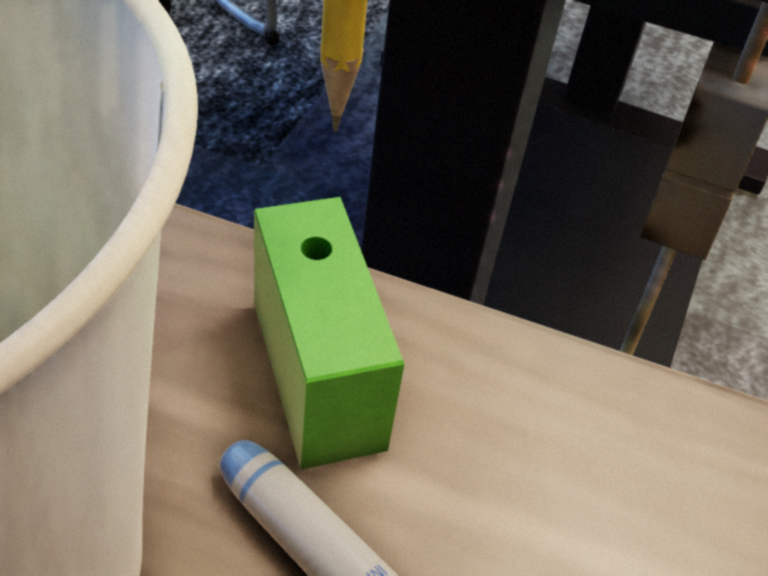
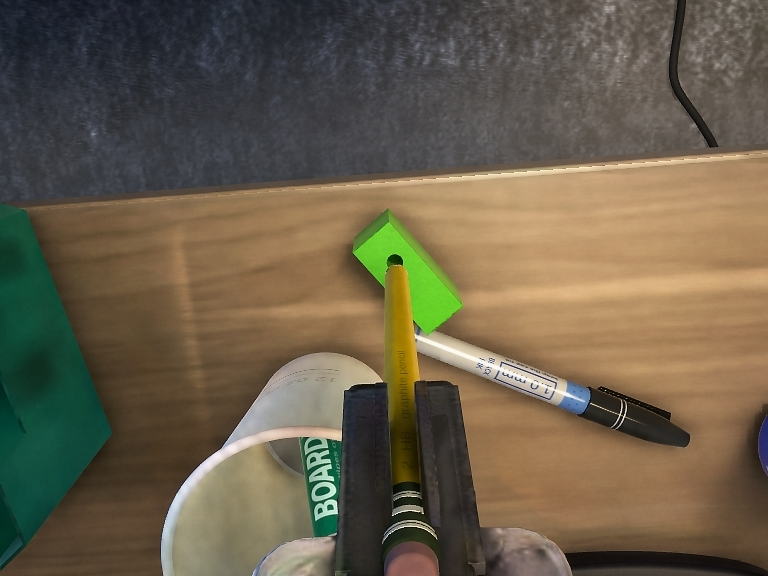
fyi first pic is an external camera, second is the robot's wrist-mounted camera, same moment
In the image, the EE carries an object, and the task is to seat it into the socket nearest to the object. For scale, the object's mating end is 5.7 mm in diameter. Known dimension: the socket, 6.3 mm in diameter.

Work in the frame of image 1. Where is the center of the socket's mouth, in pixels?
x=316, y=248

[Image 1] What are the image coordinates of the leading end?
x=335, y=130

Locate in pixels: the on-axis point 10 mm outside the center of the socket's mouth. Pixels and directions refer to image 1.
x=318, y=212

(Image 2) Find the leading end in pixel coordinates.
x=395, y=264

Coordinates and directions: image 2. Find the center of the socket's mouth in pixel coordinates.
x=394, y=262

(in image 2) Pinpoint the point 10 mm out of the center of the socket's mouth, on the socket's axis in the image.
x=395, y=268

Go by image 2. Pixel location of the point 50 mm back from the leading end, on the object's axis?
x=397, y=302

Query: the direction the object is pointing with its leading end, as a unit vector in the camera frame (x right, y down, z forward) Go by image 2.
[0.00, -0.24, 0.97]

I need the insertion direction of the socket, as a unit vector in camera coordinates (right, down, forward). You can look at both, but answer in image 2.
[0.00, -0.26, 0.97]

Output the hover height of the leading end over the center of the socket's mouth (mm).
26 mm

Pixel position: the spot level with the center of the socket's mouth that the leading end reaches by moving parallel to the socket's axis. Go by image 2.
x=394, y=248

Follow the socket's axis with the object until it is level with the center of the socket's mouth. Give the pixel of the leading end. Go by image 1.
x=327, y=230

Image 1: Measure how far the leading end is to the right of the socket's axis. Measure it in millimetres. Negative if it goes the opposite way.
+2

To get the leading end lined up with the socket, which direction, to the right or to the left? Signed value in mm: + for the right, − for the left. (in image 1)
-2

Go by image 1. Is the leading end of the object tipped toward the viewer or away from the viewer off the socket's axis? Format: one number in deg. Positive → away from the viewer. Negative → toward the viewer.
-1

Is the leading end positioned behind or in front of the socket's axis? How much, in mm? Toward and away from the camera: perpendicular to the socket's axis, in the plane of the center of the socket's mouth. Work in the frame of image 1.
behind, 5 mm

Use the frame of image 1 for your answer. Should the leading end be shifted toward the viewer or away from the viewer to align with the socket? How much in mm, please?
toward, 5 mm

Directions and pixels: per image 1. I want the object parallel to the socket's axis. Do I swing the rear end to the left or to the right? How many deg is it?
0 degrees

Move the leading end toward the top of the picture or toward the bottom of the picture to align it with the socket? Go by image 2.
down

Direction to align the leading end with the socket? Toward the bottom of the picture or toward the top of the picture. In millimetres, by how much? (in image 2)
down, 5 mm
